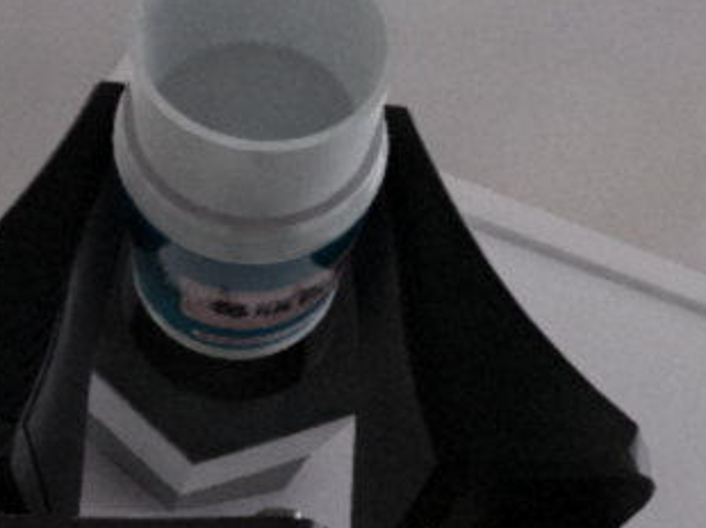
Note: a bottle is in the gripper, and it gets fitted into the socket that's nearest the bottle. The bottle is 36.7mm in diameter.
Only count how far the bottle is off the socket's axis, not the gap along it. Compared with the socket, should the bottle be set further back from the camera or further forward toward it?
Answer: Further forward
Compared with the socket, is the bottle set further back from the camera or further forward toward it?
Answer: Further back
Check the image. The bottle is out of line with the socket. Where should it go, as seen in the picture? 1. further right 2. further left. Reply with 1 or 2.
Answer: 1
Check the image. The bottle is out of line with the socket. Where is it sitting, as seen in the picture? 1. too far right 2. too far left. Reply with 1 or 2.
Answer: 2
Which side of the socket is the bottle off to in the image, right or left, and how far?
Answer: Left, 0.9 mm
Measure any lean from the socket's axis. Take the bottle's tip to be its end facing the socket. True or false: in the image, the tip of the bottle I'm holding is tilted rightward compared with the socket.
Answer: True
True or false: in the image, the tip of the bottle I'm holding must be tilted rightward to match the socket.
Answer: False
